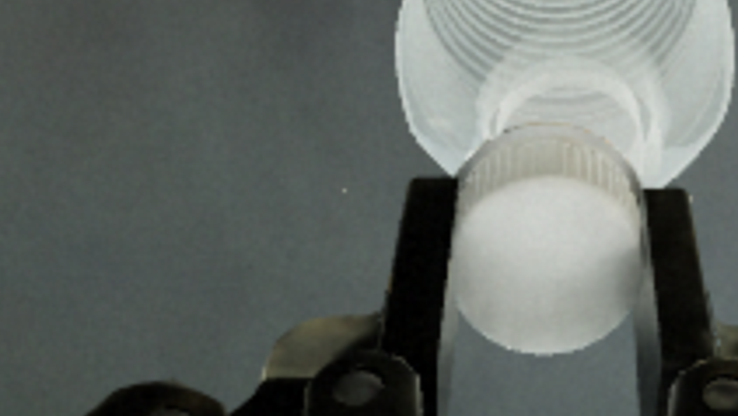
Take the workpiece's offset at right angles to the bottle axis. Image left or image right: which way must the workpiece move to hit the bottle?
Image right
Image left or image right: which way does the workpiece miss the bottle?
Image left
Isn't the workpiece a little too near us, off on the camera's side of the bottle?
No
